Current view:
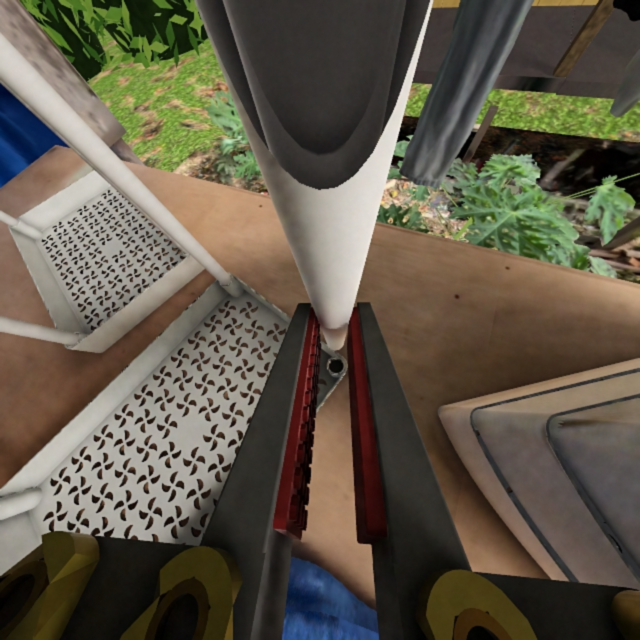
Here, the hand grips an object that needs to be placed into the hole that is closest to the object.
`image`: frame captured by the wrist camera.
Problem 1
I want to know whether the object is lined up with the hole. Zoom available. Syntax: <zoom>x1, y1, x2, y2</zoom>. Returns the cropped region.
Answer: <zoom>280, 290, 380, 390</zoom>
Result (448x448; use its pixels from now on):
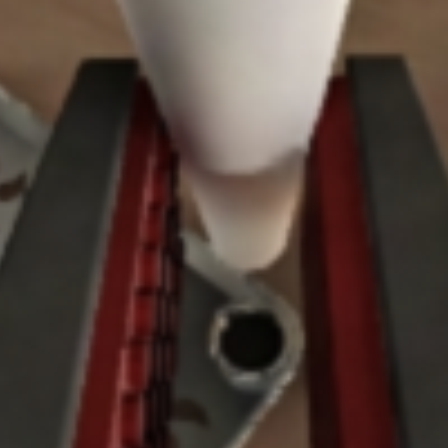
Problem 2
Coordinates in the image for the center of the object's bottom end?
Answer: (248, 232)
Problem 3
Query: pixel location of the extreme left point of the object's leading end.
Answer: (210, 233)
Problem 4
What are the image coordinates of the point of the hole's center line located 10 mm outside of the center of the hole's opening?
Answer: (249, 330)
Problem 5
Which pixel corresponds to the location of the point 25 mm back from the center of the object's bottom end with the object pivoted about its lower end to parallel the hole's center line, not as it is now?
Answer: (242, 186)
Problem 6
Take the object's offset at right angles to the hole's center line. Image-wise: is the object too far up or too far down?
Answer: Too far up
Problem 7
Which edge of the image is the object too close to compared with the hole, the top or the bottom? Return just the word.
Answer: top
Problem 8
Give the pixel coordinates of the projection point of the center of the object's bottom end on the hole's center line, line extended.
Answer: (244, 307)
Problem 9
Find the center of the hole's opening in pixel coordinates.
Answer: (250, 338)
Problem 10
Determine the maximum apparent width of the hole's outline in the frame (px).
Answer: 66
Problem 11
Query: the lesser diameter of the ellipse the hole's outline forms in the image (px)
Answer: 64
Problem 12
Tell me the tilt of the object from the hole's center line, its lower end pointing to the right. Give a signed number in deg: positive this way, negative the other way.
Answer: -1
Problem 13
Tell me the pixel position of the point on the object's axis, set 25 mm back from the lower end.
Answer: (246, 207)
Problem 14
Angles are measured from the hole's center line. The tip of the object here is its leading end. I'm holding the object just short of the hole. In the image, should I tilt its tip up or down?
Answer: Down
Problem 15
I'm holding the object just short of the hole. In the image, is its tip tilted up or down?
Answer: Up
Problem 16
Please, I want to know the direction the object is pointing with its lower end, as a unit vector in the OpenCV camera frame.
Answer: [0.08, 0.24, 0.97]
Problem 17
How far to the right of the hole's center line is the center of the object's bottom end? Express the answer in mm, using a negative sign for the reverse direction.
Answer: 0.9
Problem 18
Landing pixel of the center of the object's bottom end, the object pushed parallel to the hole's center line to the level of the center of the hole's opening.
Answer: (254, 275)
